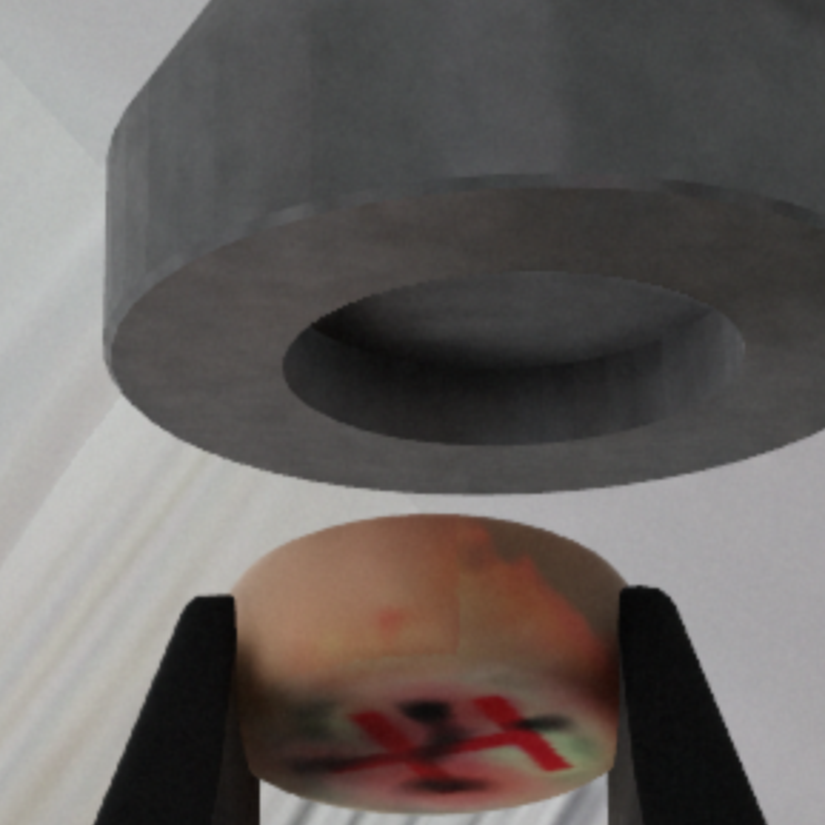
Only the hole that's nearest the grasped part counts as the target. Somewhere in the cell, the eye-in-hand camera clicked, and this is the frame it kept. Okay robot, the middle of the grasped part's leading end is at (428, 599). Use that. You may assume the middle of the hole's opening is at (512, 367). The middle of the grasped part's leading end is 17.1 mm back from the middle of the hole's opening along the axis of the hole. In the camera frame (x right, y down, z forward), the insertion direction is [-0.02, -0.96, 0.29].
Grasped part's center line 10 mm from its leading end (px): (430, 745)
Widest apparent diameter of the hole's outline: 460 px
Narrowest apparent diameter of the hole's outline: 173 px
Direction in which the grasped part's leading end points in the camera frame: [0.00, -0.89, 0.45]
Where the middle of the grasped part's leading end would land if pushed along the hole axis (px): (422, 349)

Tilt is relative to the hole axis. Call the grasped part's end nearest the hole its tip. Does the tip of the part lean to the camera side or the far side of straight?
It leans to the far side, by 10°.

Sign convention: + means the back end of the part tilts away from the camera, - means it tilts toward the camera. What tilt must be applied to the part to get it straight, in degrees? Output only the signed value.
+10

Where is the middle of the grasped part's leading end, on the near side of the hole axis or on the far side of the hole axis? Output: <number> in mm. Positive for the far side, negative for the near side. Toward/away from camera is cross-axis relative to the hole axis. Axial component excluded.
-3.6

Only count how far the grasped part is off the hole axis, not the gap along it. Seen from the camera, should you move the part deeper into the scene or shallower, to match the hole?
Deeper

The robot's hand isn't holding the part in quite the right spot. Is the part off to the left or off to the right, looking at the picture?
It's off to the left.

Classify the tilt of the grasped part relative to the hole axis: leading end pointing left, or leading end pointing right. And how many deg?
0°
